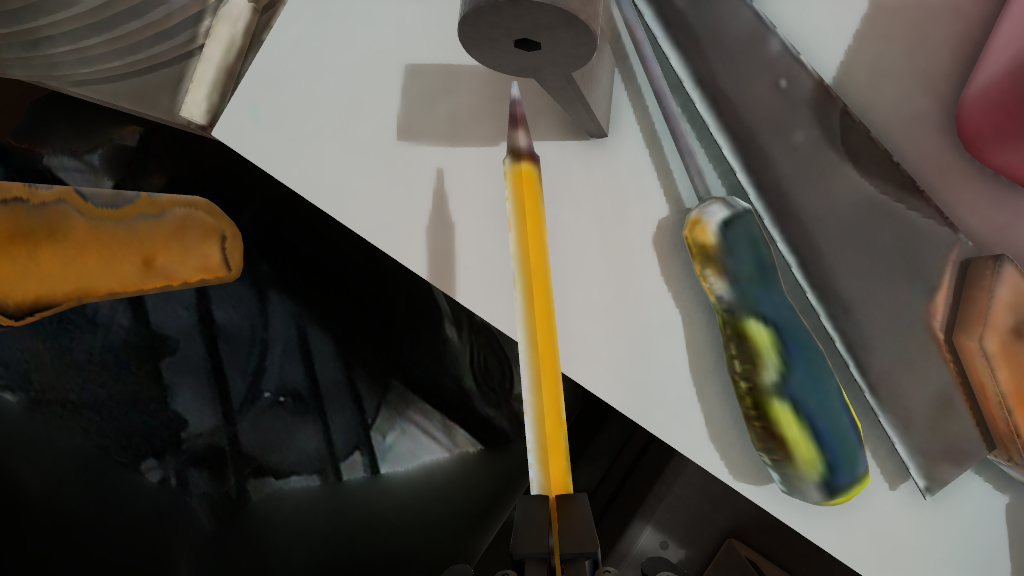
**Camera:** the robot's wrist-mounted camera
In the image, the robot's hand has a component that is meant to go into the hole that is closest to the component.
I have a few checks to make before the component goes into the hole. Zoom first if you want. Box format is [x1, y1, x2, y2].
[440, 20, 620, 200]
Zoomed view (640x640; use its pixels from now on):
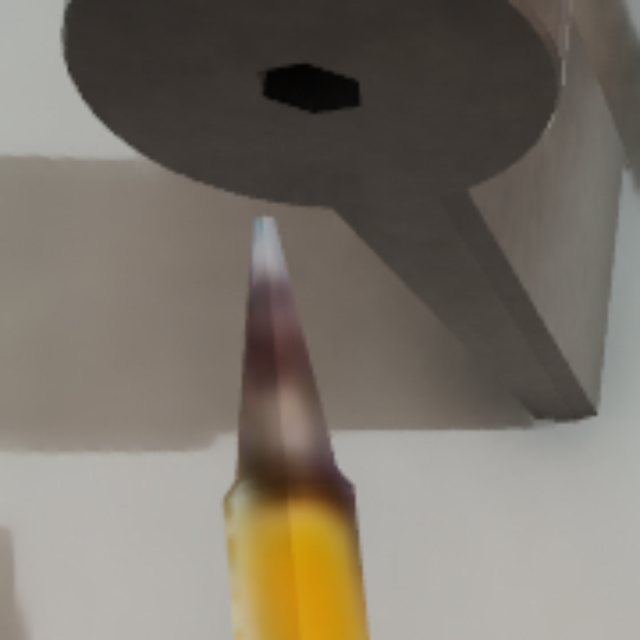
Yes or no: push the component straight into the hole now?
No. Swing the component's rear end 10° to the left and 9° further from the camera, pivoting on its leading end. Move the component 3 mm to the right. Then slide it straight in.
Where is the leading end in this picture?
(263, 221)
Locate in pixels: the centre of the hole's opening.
(309, 88)
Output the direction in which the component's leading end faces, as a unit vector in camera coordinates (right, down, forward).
[-0.08, -0.98, 0.17]
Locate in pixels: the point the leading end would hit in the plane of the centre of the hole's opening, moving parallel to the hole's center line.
(277, 88)
